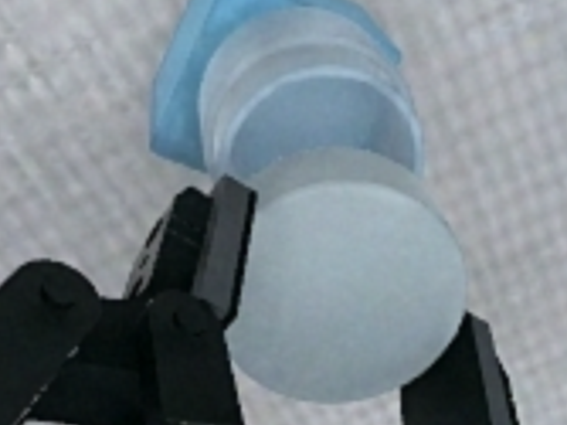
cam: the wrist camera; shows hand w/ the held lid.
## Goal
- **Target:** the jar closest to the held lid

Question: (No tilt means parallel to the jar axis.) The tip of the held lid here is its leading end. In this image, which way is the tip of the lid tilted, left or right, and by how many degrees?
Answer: Right, 3 degrees
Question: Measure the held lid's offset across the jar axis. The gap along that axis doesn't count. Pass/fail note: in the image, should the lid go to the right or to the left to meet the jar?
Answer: To the right
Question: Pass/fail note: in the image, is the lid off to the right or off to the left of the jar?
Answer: Off to the left
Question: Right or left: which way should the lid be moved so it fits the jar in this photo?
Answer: right
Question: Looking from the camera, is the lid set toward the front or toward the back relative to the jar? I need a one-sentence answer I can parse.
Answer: It is set toward the back.
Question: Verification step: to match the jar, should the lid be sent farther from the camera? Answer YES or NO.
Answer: NO
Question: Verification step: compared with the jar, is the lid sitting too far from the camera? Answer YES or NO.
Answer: YES
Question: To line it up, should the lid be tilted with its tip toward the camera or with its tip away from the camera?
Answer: Tilt it 3° with its tip toward the camera.
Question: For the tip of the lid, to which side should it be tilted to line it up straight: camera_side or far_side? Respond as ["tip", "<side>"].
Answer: ["tip", "camera_side"]
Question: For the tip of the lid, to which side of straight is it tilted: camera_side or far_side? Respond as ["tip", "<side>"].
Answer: ["tip", "far_side"]
